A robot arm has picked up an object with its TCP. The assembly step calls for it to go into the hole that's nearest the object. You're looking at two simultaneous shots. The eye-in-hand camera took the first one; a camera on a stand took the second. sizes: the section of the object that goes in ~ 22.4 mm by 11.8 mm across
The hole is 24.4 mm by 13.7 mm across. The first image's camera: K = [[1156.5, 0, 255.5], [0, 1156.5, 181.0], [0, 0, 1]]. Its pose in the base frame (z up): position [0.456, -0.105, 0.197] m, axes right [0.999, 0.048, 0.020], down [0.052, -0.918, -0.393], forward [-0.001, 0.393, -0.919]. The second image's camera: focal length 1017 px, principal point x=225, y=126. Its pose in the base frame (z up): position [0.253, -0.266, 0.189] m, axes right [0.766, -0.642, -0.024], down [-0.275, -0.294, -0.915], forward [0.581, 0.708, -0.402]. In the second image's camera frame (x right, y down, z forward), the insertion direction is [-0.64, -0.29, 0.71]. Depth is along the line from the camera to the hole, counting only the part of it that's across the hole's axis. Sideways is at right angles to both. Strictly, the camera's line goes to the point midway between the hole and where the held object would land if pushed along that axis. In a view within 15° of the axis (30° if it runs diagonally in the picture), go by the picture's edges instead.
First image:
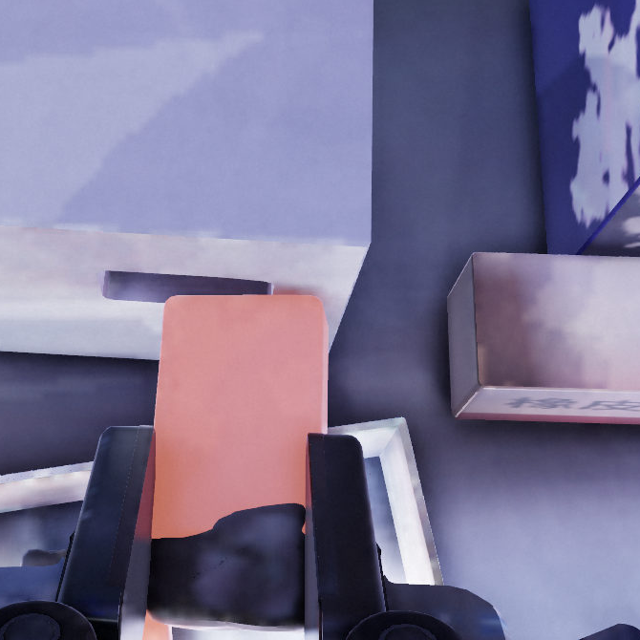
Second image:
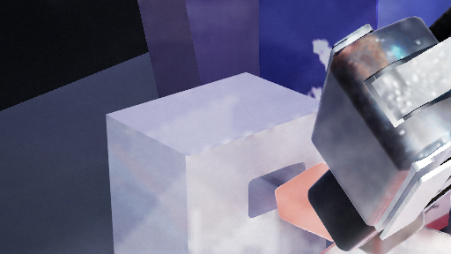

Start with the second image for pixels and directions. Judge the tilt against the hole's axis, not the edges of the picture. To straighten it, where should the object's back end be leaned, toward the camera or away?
It should be leaned away from the camera.
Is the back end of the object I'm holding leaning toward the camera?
Yes.
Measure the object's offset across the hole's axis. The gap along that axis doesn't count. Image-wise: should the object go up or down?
Down
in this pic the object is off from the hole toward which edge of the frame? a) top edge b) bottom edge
a
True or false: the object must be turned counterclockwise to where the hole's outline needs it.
False
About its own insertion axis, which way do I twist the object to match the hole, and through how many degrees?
Clockwise, through 10.5 degrees.
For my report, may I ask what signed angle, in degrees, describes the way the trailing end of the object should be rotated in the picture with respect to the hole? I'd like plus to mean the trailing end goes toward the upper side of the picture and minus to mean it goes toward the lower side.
-3.0°
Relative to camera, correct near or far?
Near
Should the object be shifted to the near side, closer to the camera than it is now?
Yes
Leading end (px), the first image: x=247, y=305
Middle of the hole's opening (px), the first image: x=186, y=290
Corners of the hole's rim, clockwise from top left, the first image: x=95, y=269, x=275, y=280, x=270, y=309, x=103, y=299
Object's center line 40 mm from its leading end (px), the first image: x=233, y=601
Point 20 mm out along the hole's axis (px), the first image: x=175, y=432
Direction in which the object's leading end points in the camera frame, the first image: [0.04, -0.89, 0.45]
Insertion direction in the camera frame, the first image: [0.05, -0.92, 0.39]
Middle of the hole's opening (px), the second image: x=277, y=189
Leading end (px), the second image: x=299, y=188
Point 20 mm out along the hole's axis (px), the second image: x=322, y=211
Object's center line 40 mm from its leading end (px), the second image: x=395, y=226
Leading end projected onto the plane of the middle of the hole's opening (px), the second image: x=297, y=187
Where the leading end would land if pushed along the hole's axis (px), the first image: x=248, y=298
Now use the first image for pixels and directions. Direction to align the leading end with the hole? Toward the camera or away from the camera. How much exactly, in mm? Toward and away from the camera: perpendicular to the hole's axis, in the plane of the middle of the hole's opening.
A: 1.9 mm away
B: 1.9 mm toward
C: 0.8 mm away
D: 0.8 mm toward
B
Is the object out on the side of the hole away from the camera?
Yes
